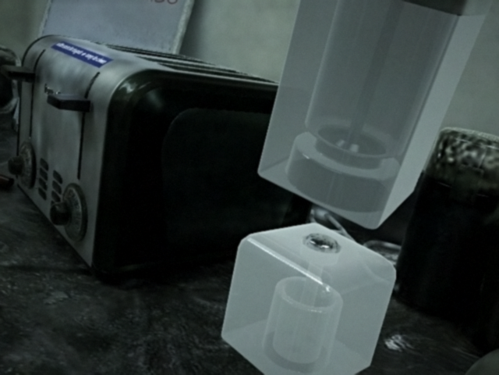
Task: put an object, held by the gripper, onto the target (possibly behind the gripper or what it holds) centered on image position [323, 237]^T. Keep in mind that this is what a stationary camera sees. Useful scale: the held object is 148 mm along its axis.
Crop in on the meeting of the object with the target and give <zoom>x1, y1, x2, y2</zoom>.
<zoom>230, 70, 460, 300</zoom>
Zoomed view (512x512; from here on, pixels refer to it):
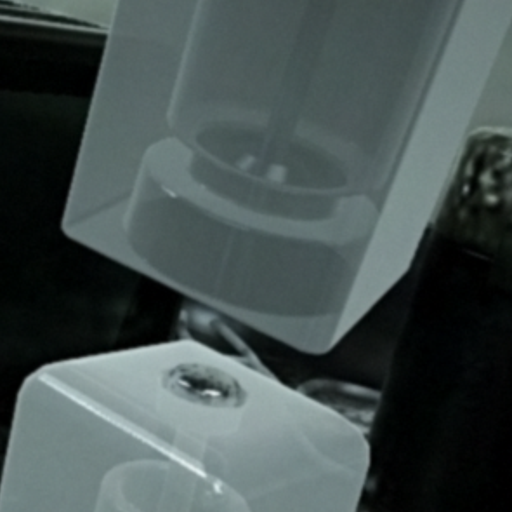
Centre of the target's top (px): (207, 371)
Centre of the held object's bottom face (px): (240, 252)
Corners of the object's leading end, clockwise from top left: (52, 232), (181, 169), (410, 270), (319, 363)
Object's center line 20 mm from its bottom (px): (275, 143)
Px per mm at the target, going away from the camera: 2.0
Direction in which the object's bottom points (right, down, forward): [-0.21, 0.87, 0.45]
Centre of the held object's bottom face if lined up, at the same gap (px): (237, 250)

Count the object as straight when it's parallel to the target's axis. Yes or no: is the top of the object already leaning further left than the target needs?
no

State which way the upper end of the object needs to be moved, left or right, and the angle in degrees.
Left, 4 degrees

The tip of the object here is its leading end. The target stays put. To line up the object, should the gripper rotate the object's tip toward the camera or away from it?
Rotate the tip 10° toward the camera.

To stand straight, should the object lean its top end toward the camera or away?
away

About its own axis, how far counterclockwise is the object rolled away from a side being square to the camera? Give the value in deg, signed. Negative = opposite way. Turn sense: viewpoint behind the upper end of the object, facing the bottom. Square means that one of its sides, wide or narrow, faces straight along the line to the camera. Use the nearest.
-17

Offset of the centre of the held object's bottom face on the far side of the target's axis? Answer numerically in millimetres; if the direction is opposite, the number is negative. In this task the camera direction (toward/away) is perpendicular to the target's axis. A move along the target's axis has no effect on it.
-0.4
